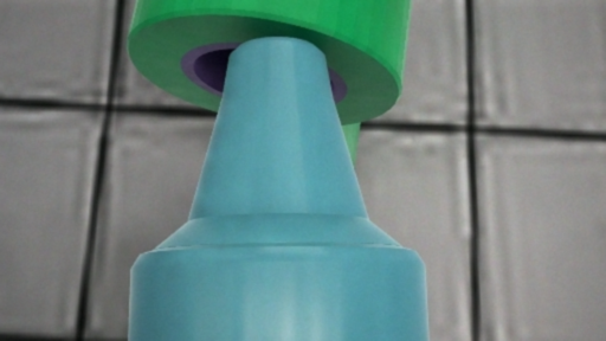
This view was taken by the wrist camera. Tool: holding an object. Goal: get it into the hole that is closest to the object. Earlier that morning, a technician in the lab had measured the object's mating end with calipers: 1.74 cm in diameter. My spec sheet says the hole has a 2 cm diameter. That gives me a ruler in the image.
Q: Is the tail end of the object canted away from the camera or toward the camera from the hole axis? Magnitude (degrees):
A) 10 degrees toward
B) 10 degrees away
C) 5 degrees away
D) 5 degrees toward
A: C

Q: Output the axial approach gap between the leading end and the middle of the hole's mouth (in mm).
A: 1.4

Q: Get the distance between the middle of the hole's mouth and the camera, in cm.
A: 10.0 cm

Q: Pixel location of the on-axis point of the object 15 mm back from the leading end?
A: (278, 173)

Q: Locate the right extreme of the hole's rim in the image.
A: (333, 92)

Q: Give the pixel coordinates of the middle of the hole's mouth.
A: (264, 80)

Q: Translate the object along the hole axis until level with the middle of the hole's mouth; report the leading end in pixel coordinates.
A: (279, 40)

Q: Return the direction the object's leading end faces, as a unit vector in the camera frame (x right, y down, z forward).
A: [-0.01, -0.99, 0.16]

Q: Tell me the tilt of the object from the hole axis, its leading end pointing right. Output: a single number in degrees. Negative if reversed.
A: -10

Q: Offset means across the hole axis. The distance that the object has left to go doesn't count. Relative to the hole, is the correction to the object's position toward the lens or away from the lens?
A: Away from the lens

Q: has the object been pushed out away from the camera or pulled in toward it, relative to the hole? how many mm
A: pulled in toward the camera, 13.9 mm

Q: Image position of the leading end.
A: (277, 50)

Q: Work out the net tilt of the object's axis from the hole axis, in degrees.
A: 11
